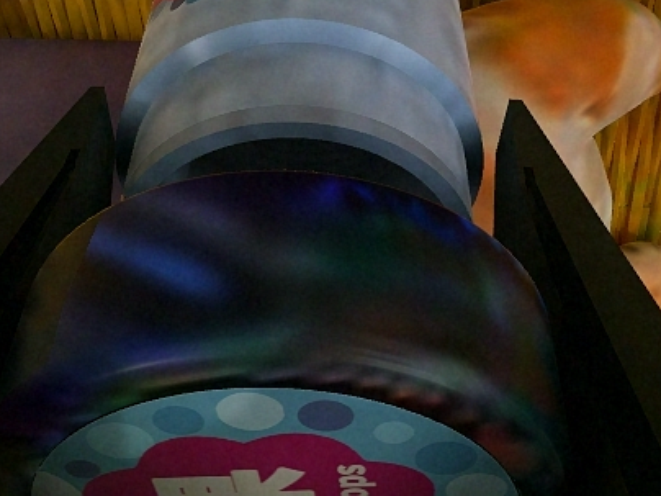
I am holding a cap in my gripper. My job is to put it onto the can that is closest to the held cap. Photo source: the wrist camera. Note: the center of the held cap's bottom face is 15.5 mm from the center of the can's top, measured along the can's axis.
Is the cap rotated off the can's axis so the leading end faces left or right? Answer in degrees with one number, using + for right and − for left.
+1

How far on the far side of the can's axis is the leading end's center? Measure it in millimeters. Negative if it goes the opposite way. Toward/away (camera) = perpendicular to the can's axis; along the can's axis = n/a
-3.7

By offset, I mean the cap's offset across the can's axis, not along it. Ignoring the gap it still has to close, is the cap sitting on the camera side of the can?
Yes
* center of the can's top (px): (296, 260)
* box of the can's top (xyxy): [111, 121, 477, 367]
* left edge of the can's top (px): (111, 252)
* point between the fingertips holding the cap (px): (306, 127)
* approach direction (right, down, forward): [-0.02, -0.69, 0.73]
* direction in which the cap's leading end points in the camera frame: [0.00, -0.68, 0.73]
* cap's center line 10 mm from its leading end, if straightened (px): (286, 449)
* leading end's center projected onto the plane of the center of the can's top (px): (297, 238)
